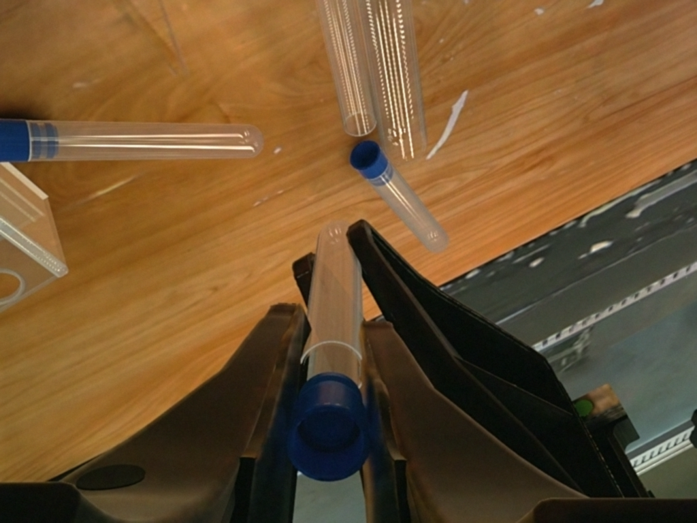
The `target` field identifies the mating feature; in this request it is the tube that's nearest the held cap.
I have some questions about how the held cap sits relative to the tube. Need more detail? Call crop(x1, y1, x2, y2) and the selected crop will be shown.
crop(240, 290, 450, 500)
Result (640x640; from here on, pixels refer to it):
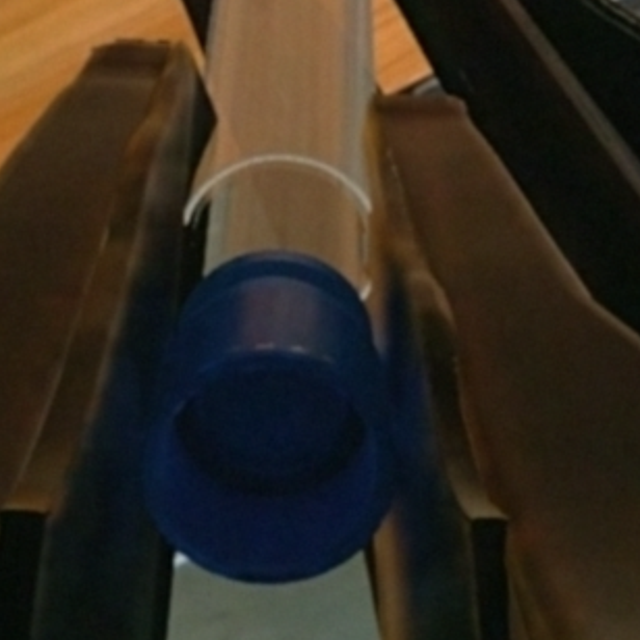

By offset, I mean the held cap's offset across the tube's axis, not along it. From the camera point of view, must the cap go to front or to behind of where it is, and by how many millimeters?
To front, 1.6 mm

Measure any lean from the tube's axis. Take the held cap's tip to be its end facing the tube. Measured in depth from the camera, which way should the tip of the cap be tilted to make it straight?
Toward the camera
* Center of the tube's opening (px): (280, 247)
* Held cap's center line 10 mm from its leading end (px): (271, 409)
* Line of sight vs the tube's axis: 29 degrees
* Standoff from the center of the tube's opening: 6.7 mm
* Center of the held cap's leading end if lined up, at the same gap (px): (277, 304)
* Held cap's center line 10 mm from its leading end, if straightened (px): (270, 427)
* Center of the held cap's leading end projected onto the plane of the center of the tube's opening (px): (278, 271)
